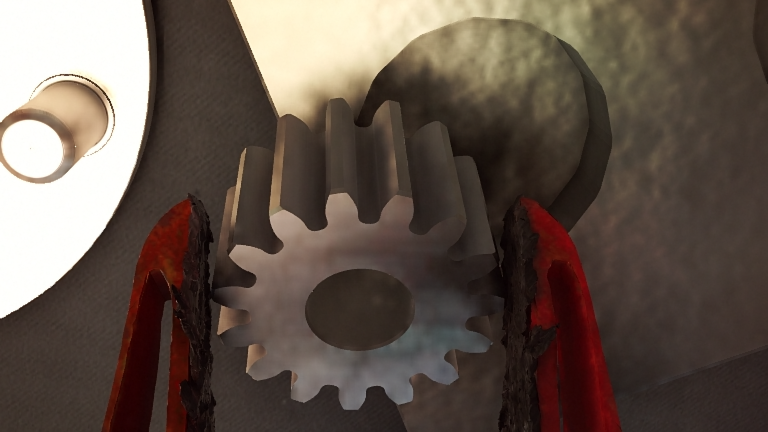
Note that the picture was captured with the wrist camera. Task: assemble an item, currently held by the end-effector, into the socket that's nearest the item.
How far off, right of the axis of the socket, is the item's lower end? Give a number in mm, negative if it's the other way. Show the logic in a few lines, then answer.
Leading end at [355, 208], socket at [483, 148]
Gap along the axis ≈ 13.5 mm
Pushed straight in, it lands at [353, 183]
Its miss has a component of 134.0 px left
Scale that way ≈ 5.56 px/mm
Offset = 134.0 / 5.56 = 24.1 mm
Final answer: -24.1

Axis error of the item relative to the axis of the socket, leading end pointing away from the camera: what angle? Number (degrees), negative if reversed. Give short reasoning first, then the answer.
Leading end at [355, 208]
20 mm back along its center line: [359, 287]
If it were straight, that would be at [359, 254]
The difference has a component of 33.1 px away from the camera
At about 6.31 px/mm, that's 33.1 / 6.31 = 5.2 mm
Its tail end leans asin(5.2 / 20) = 15° that way, so its leading end points toward the camera
Final answer: -15

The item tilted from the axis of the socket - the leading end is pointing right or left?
Right

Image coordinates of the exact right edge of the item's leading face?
[479, 174]

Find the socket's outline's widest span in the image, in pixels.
262 px

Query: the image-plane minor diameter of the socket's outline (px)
246 px

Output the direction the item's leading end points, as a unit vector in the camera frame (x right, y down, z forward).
[-0.05, -0.59, 0.81]

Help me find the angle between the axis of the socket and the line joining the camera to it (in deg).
18°

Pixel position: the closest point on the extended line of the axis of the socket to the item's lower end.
[496, 170]

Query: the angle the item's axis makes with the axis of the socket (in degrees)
16°
